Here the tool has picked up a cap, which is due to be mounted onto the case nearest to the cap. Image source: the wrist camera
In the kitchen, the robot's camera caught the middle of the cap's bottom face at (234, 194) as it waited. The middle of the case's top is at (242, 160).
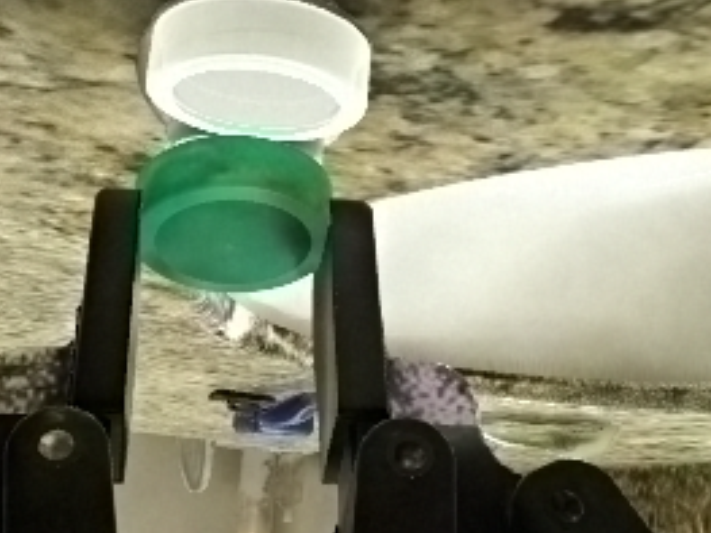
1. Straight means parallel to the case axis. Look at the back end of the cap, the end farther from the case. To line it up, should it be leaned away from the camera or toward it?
Away

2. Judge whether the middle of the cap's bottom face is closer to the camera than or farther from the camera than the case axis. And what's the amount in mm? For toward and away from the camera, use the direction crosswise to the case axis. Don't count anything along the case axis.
12.4 mm closer

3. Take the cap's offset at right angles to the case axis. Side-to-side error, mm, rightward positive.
-0.8 mm

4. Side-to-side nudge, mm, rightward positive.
0.8 mm

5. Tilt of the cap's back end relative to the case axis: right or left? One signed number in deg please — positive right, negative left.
4

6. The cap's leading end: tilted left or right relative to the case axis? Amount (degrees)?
4 deg left
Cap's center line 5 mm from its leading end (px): (233, 221)
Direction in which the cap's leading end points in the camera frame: [-0.02, -0.81, 0.59]
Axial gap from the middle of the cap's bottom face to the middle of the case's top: 9.9 mm
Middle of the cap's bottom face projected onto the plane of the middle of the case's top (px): (240, 135)
